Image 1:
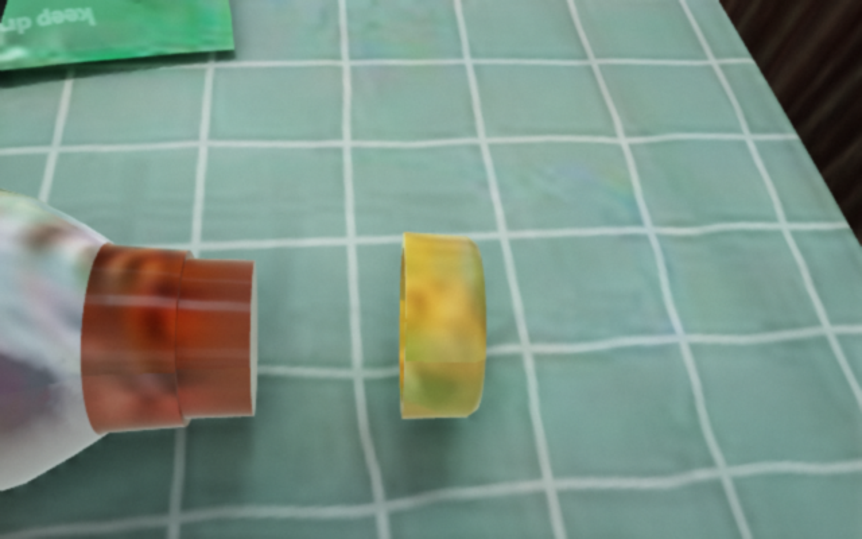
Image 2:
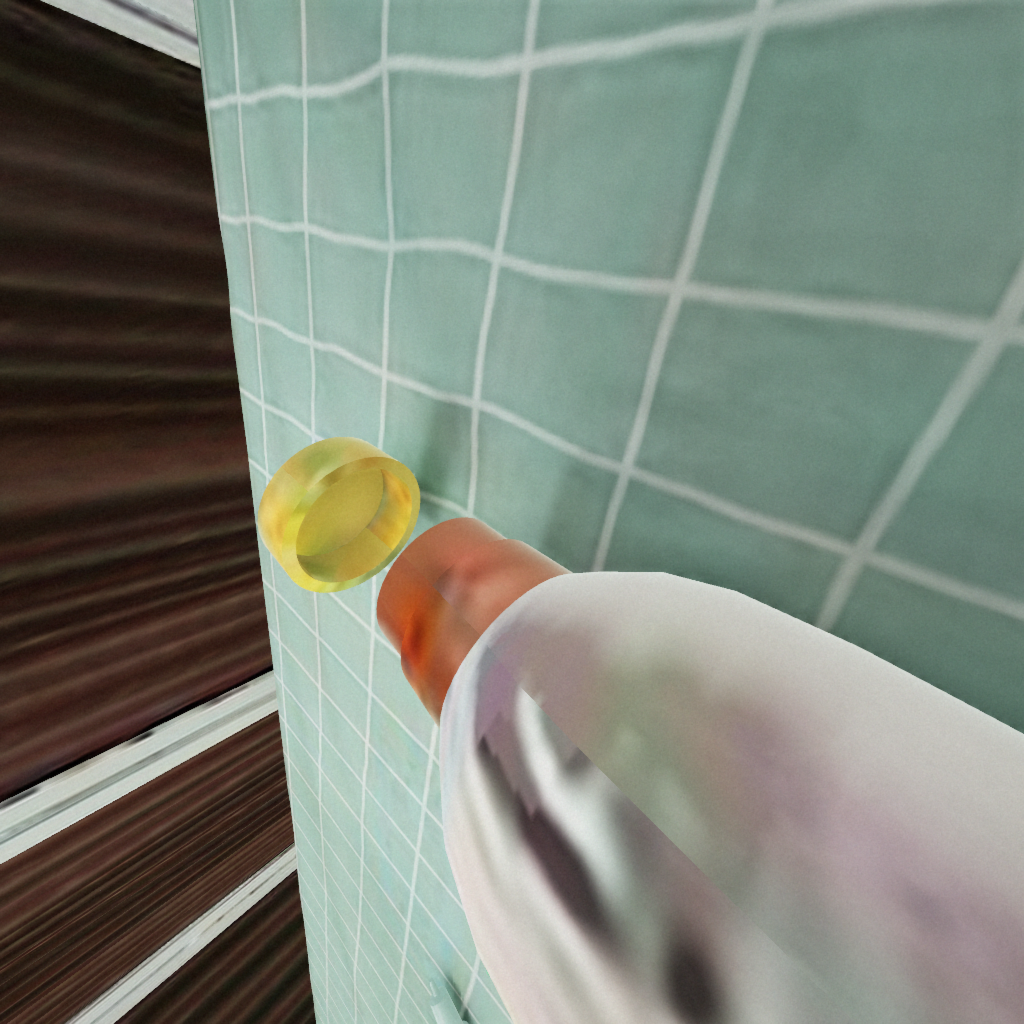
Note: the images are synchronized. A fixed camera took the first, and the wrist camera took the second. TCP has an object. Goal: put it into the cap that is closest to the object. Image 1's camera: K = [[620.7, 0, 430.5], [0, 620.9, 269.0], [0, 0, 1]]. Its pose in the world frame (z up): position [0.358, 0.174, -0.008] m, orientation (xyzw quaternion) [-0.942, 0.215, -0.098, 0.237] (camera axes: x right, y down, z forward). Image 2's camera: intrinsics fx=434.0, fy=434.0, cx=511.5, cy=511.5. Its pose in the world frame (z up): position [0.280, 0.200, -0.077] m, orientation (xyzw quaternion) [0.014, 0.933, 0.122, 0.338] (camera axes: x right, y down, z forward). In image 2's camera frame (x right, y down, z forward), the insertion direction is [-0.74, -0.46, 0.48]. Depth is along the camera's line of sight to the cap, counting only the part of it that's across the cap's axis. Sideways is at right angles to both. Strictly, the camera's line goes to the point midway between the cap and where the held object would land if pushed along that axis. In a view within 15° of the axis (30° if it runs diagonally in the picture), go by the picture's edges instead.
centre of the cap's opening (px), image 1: (403, 324)
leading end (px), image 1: (256, 336)
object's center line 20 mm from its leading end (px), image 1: (160, 338)
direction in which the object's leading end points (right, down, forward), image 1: [0.97, 0.01, 0.25]
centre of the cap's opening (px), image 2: (359, 527)
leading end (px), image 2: (442, 582)
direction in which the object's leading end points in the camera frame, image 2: [-0.67, -0.42, 0.62]
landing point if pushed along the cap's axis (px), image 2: (362, 517)
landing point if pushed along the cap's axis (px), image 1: (403, 337)
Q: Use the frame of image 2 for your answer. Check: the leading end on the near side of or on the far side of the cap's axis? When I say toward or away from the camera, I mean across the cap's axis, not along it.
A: near side
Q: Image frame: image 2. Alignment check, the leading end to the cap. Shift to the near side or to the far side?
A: far side
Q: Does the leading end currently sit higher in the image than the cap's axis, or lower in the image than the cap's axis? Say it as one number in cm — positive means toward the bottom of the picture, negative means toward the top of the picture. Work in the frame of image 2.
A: -0.3
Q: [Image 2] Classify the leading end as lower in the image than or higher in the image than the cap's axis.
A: higher
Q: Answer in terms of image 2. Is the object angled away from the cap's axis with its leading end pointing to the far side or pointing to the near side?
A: far side
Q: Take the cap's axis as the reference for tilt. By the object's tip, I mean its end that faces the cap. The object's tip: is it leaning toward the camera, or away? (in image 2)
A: away
